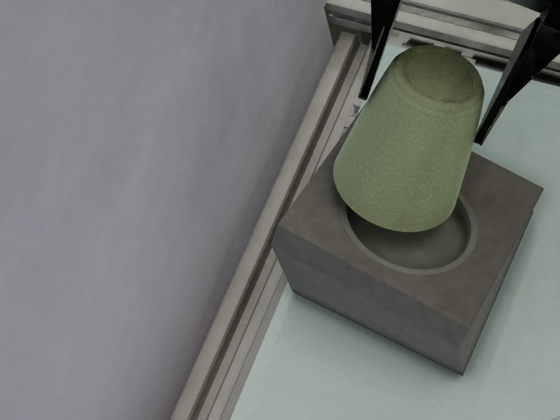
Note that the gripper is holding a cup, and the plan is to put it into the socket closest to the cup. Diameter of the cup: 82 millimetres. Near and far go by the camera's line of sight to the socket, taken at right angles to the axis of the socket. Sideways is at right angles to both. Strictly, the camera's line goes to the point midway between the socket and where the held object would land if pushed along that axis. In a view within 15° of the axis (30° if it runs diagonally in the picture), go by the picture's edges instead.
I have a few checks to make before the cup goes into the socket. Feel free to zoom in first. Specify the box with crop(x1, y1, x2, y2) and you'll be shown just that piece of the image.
crop(250, 20, 560, 330)
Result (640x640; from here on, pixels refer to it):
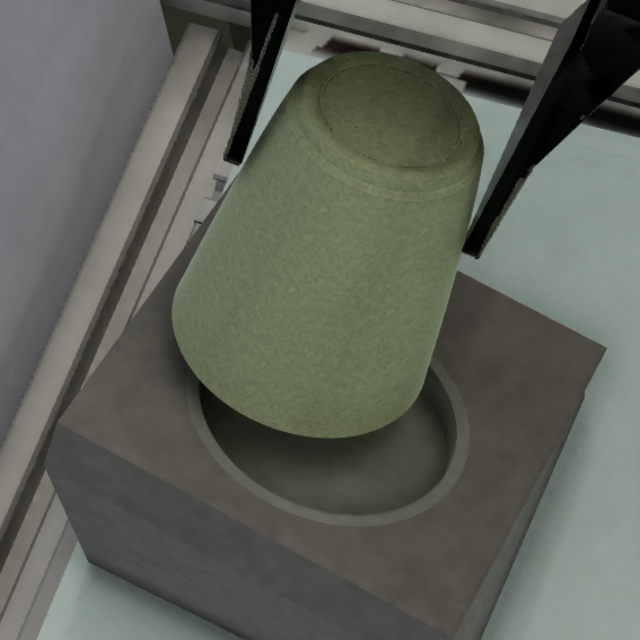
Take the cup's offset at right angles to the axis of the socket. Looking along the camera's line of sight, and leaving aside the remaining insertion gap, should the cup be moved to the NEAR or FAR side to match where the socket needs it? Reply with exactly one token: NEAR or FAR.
NEAR
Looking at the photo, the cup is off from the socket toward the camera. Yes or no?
No
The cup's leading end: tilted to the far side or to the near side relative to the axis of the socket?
near side
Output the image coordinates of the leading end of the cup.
(299, 336)
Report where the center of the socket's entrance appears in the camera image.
(328, 407)
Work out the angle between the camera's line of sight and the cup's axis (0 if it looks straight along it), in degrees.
45
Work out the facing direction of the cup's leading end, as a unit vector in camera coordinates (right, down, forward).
[-0.20, 0.64, 0.74]
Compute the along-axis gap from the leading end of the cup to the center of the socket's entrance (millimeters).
11.9
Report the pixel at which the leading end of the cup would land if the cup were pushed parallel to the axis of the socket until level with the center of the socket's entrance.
(289, 360)
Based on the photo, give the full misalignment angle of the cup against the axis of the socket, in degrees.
2
